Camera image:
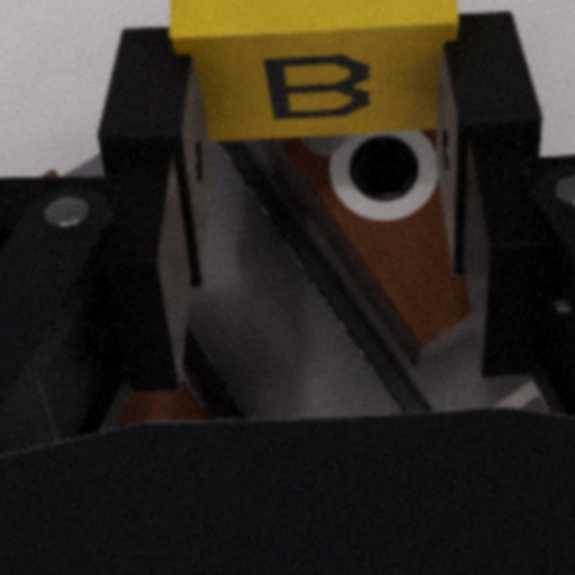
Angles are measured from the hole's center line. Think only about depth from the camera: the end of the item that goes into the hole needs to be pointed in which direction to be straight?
Away from the camera
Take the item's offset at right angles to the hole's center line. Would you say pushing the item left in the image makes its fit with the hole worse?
Yes
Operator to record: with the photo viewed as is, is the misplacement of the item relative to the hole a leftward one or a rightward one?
Leftward
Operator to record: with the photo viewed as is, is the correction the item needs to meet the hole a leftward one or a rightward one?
Rightward
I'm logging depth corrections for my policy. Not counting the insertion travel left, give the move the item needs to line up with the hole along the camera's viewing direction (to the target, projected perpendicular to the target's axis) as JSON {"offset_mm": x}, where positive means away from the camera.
{"offset_mm": 1.2}
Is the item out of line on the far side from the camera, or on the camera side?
On the camera side, 1.2 mm.
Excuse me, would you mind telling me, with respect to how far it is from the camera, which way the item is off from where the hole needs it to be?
Too near the camera
